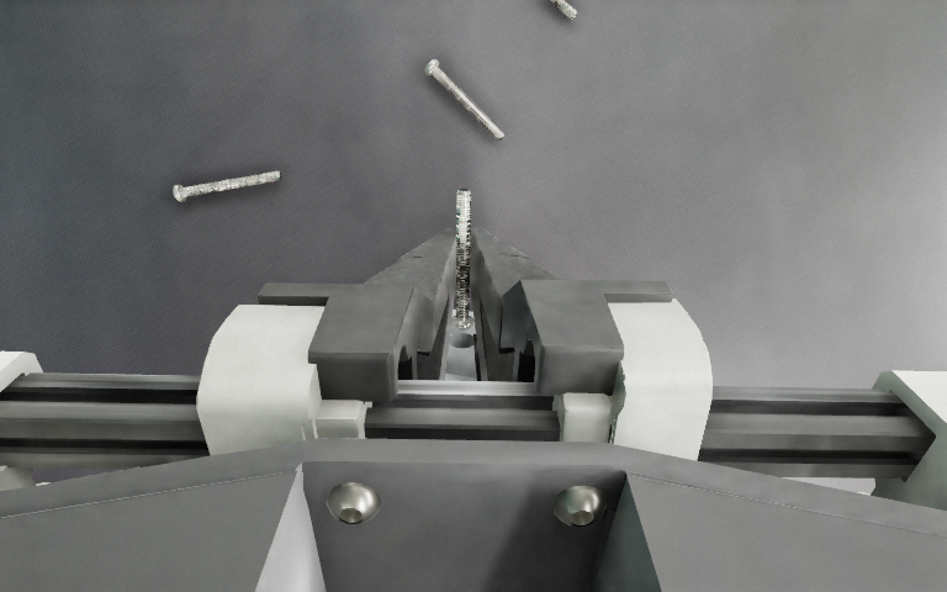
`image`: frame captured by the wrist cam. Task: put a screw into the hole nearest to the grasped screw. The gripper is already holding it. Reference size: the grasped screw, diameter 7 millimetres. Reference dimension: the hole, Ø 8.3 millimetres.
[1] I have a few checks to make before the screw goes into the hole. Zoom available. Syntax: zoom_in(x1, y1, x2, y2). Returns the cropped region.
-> zoom_in(370, 250, 520, 400)
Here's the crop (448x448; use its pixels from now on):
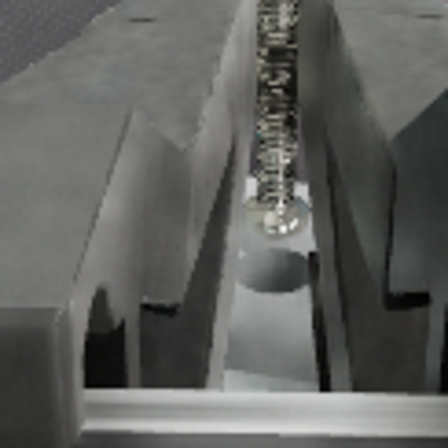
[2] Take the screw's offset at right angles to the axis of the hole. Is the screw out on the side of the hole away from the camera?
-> Yes
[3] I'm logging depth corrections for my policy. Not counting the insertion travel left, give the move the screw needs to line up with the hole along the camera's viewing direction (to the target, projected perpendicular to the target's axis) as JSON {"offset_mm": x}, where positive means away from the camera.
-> {"offset_mm": -4.0}
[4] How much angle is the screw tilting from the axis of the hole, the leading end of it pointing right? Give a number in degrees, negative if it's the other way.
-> -0.2
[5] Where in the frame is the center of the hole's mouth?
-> (274, 270)
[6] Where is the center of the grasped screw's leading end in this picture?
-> (275, 230)
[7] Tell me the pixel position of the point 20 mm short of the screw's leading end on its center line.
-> (277, 49)
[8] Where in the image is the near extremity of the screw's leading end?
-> (275, 248)
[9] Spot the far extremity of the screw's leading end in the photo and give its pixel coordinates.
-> (275, 213)
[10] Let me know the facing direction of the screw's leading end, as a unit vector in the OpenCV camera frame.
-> [-0.02, 0.89, 0.46]
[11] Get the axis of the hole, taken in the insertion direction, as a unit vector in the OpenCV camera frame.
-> [-0.02, 0.88, 0.47]
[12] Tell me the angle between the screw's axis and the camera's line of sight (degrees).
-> 59.5°
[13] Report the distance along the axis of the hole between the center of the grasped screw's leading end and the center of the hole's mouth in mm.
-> 2.3 mm
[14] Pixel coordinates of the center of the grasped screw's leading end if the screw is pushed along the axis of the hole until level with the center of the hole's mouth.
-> (275, 249)
